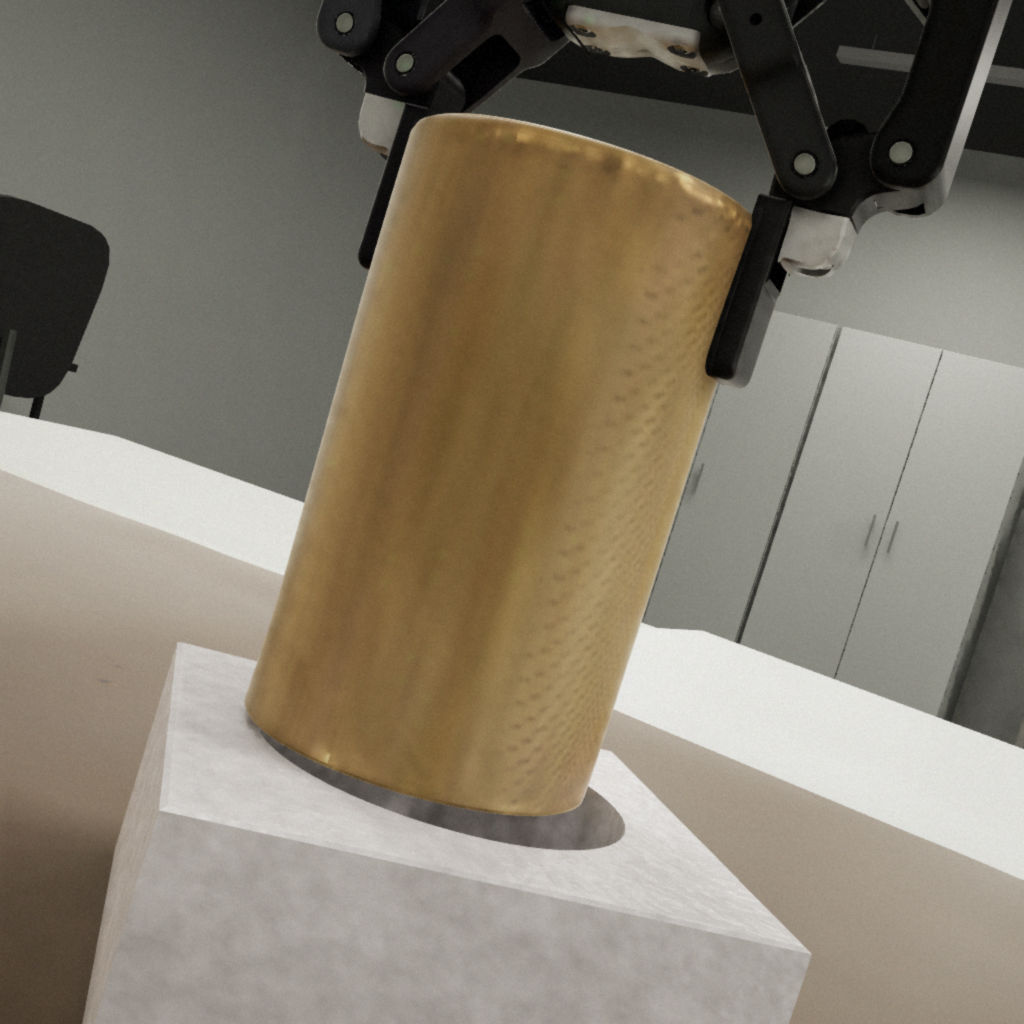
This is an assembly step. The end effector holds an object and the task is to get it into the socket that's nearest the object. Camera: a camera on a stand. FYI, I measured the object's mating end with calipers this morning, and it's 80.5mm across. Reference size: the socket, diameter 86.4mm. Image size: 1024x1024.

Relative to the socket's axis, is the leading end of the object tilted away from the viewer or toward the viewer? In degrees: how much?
0.9 degrees away
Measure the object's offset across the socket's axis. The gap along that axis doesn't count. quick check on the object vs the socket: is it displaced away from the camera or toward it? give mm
away from the camera, 3.6 mm
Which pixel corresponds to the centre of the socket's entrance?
(442, 767)
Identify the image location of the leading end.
(414, 747)
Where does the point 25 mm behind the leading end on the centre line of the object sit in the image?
(446, 642)
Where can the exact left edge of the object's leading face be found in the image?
(244, 694)
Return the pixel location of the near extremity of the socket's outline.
(427, 823)
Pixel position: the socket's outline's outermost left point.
(256, 709)
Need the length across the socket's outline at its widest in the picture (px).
385
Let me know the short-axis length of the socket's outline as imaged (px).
101
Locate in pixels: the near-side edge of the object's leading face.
(395, 797)
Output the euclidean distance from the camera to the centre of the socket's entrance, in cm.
29.6 cm
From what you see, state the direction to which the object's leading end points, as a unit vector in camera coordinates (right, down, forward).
[-0.30, 0.95, 0.07]
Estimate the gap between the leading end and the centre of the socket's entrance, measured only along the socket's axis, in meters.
0.0015
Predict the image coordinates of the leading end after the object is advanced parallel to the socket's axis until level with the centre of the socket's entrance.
(412, 753)
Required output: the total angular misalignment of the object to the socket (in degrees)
0.9
